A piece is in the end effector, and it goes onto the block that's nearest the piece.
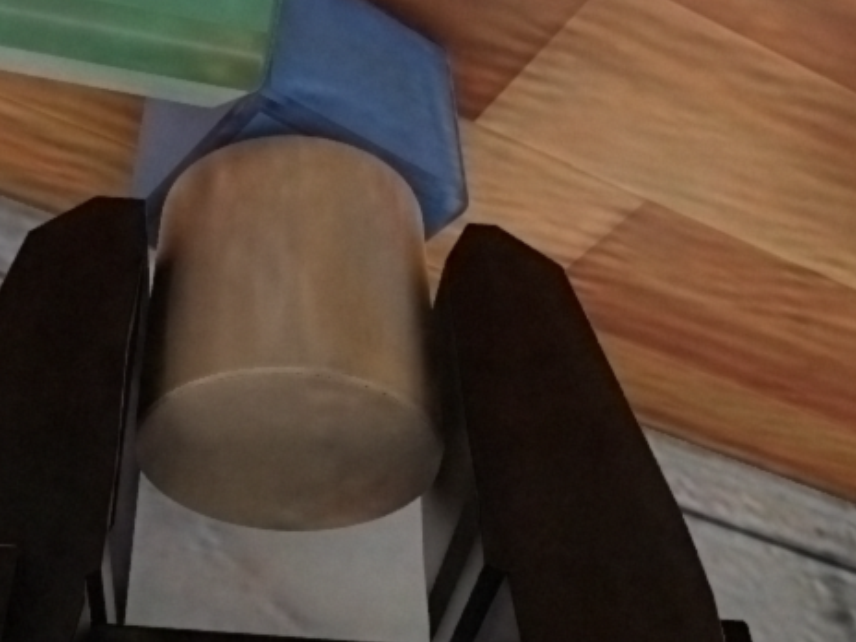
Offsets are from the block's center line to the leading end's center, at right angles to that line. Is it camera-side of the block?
Yes.

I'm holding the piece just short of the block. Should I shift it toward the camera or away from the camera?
I should shift it away from the camera.

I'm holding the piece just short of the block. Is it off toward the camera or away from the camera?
It's off toward the camera.
